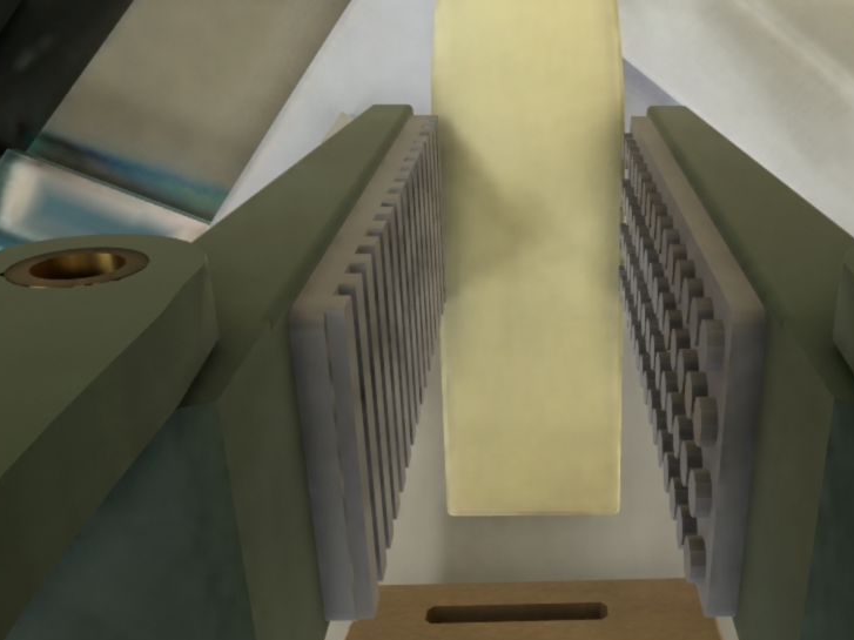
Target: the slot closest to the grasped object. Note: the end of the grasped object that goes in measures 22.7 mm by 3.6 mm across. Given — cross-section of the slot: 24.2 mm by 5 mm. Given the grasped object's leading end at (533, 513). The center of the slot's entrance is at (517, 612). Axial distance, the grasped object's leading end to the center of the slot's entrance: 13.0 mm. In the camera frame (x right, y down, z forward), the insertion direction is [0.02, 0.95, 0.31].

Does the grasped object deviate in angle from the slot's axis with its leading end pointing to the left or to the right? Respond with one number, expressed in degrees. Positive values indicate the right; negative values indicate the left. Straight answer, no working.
-1.1

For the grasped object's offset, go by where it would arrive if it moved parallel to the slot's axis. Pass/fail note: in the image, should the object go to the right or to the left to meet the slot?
To the left

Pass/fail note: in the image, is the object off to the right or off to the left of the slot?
Off to the right

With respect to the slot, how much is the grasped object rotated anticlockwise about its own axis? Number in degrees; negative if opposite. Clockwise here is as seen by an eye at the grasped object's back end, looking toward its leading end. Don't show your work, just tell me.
1.9

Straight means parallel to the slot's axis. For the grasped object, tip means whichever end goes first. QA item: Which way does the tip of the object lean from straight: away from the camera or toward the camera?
The tip leans 3.1° toward the camera.

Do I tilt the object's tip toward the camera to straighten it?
No.

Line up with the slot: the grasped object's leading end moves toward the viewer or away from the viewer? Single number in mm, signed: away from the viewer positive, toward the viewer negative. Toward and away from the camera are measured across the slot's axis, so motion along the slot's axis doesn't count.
-3
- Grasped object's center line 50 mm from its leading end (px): (529, 114)
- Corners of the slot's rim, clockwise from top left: (428, 606), (606, 602), (608, 619), (423, 623)
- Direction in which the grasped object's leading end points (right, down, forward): [0.00, 0.97, 0.25]
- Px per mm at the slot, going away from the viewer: 3.4
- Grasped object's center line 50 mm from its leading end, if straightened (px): (521, 113)
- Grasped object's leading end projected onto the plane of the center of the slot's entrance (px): (536, 602)
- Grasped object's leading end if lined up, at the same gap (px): (513, 521)
